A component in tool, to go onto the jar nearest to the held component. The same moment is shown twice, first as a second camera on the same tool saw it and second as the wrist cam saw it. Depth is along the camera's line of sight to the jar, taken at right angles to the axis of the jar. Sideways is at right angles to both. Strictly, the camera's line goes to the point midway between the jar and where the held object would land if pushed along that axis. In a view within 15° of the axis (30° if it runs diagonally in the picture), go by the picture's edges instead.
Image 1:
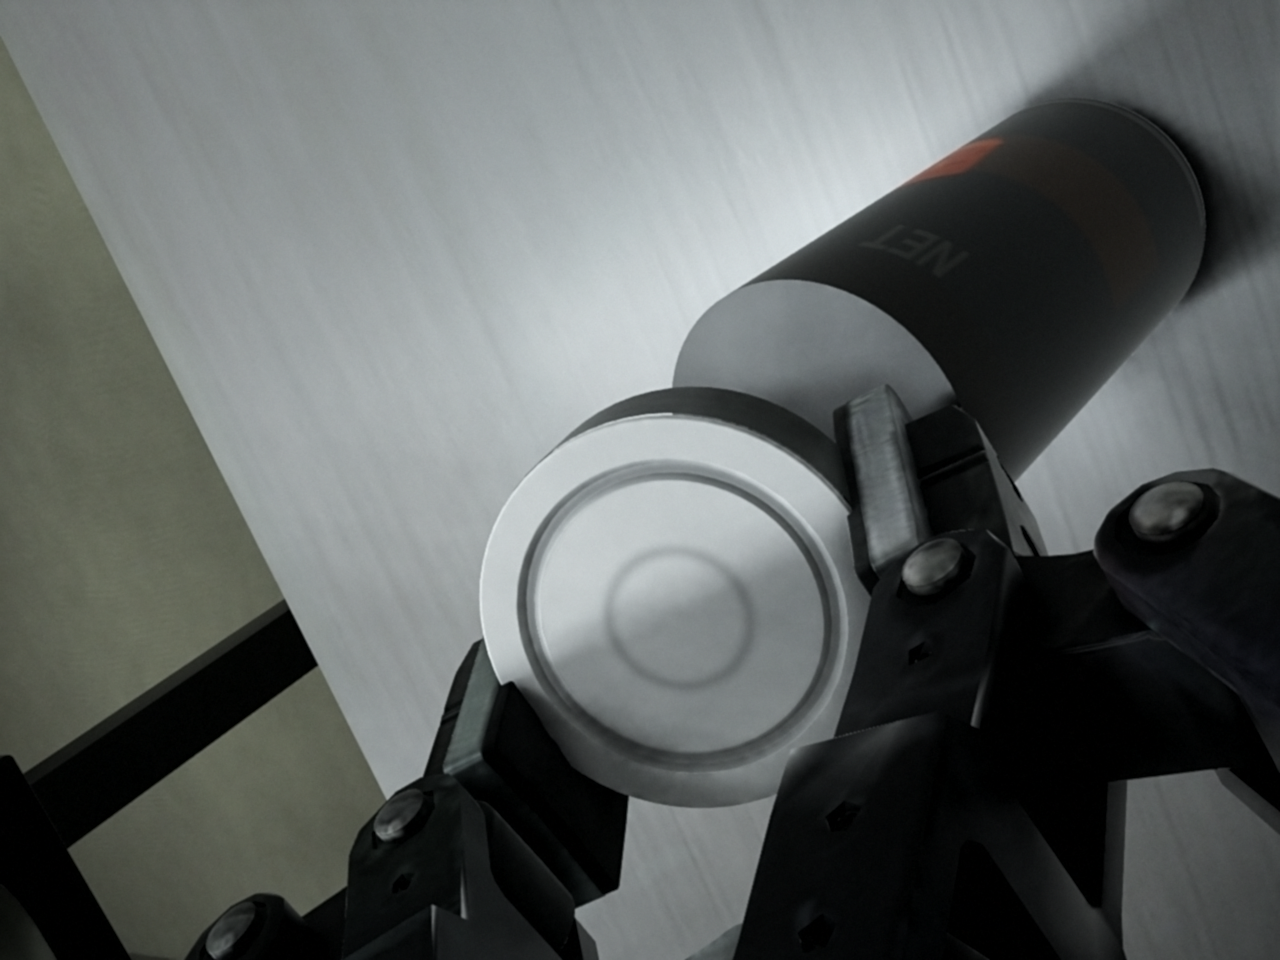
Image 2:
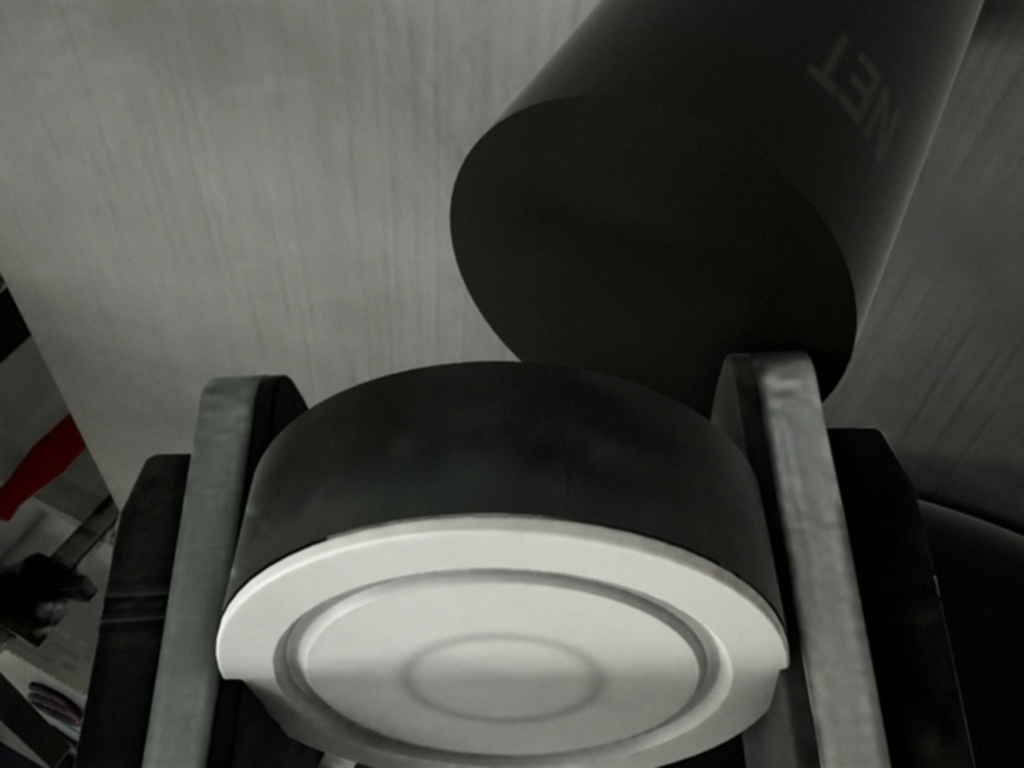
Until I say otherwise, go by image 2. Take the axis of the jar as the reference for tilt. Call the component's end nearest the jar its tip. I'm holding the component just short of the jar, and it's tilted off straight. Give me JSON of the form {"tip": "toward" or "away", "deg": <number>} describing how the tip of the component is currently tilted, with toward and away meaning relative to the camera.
{"tip": "away", "deg": 9}
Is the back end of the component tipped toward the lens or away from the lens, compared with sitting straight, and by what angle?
Toward the lens, 9°
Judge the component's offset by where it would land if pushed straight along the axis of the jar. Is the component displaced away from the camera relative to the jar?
Yes
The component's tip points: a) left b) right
a
